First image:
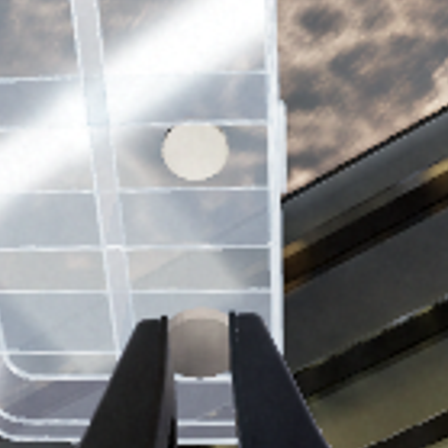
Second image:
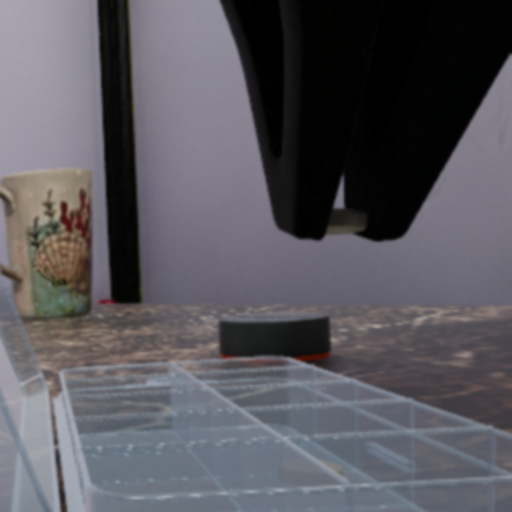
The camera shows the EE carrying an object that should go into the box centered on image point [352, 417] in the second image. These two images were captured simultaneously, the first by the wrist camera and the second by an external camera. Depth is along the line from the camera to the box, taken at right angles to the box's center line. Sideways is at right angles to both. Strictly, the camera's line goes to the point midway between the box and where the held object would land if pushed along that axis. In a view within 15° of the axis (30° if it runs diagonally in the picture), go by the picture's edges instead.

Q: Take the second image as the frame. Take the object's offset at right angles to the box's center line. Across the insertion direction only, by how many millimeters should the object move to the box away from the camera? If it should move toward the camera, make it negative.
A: -18.3 mm
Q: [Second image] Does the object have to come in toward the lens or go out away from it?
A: in
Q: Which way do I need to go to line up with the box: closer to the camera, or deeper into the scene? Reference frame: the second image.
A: Closer to the camera.
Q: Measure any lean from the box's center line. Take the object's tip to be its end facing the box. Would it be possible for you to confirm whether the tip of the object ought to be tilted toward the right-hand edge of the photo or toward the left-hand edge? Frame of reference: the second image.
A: It ought to be tilted toward the right-hand edge.
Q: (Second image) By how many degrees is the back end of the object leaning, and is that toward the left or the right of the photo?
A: 5°, toward the right.
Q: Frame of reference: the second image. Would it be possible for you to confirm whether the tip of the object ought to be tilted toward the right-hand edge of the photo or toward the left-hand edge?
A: It ought to be tilted toward the right-hand edge.
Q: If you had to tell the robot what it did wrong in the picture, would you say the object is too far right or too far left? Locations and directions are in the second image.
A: I'd say it's too far left.
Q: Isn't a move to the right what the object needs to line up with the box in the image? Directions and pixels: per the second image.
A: Yes
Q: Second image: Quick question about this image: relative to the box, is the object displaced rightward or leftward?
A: It's displaced leftward.
